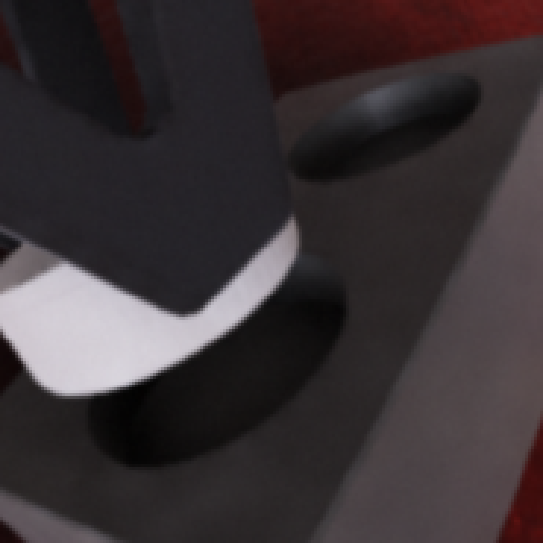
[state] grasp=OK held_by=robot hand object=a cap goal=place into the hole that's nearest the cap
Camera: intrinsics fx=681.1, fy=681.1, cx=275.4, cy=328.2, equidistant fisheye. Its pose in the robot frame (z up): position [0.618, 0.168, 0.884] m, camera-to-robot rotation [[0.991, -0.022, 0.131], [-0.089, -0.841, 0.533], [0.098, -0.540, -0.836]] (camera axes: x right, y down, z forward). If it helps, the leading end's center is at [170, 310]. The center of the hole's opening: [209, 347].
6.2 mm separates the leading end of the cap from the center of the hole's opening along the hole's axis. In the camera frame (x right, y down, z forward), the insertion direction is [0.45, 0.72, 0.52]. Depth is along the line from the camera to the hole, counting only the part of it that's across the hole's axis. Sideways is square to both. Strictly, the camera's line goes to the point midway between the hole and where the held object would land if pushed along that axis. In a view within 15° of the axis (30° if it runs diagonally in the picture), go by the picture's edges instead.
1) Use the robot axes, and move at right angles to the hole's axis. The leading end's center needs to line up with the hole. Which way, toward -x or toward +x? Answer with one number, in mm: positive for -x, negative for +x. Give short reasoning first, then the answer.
Move to the right ≈ 1.1 mm, along [0.83, 0.47, 0.31]
Move away from the viewer ≈ -1.2 mm, along [-0.26, 0.80, -0.54]
x: 1.1 × 0.83 + -1.2 × -0.26 = 1.2 mm
Answer: -1.2
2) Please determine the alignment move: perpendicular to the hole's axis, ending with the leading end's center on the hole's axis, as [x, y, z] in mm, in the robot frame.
[1.2, -0.4, 1.0]
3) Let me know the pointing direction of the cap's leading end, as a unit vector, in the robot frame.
[0.46, -0.51, -0.72]
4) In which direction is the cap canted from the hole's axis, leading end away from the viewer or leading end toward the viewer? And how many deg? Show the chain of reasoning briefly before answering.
Leading end at [170, 310]
10 mm back along its center line: [126, 234]
If it were straight, that would be at [122, 241]
The difference has a component of 4.0 px away from the viewer
At about 2.89 px/mm, that's 4.0 / 2.89 = 1.4 mm
Its tail end leans asin(1.4 / 10) = 8° that way, so its leading end points toward the viewer
Answer: Toward, 8°
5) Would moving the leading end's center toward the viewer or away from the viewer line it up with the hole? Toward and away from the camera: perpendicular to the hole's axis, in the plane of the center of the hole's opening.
Toward
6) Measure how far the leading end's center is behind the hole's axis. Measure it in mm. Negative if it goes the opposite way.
1.2
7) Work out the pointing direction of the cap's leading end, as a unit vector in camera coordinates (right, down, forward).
[0.43, 0.81, 0.39]
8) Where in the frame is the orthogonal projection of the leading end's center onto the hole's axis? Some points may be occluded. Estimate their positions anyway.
[181, 308]
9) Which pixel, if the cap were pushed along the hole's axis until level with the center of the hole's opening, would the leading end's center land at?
[198, 349]
